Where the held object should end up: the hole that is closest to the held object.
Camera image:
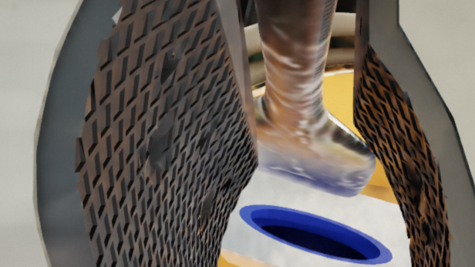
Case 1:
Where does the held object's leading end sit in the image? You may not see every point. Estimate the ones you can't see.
(293, 182)
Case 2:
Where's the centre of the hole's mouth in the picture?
(314, 233)
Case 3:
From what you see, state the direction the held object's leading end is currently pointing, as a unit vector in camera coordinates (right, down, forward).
[0.11, 0.32, 0.94]
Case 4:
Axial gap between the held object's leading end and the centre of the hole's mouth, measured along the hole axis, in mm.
Can't tell exactly when looking along the axis: about 20 to 45 mm. A look from the side would settle it.
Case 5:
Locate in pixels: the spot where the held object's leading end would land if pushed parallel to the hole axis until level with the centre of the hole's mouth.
(295, 202)
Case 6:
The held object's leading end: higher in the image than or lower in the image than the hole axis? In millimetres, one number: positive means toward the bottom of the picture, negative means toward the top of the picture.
-10.7
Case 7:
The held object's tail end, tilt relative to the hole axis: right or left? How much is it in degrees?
1.0 degrees right
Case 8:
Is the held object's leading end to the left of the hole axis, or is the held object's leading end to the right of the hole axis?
left
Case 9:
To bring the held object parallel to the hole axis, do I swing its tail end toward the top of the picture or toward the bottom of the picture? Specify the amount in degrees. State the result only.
0.3 degrees up
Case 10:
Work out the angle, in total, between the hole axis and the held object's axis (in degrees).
1.1
